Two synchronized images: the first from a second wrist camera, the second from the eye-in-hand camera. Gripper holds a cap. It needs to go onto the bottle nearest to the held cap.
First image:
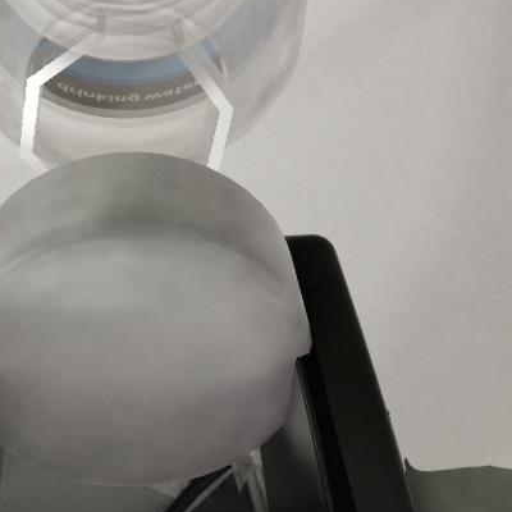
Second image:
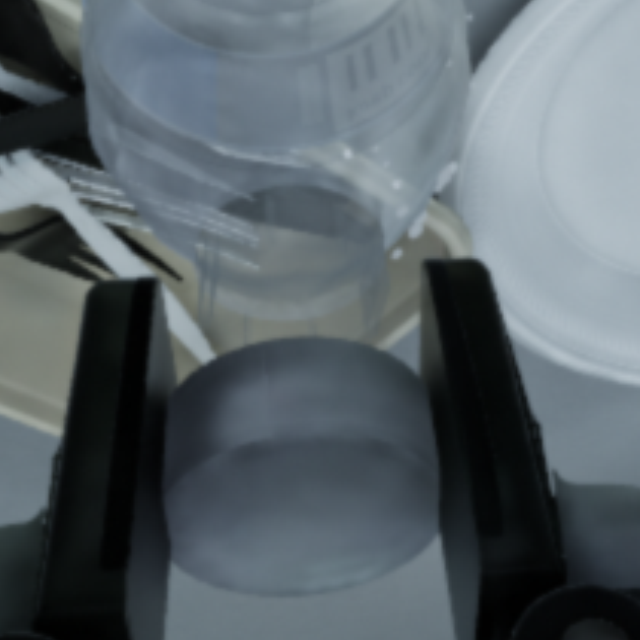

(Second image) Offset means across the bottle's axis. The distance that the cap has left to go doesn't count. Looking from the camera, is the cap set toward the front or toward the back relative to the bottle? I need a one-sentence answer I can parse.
It is set toward the front.
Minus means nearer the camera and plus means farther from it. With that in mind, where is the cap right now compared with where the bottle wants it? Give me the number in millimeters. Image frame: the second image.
-5 mm
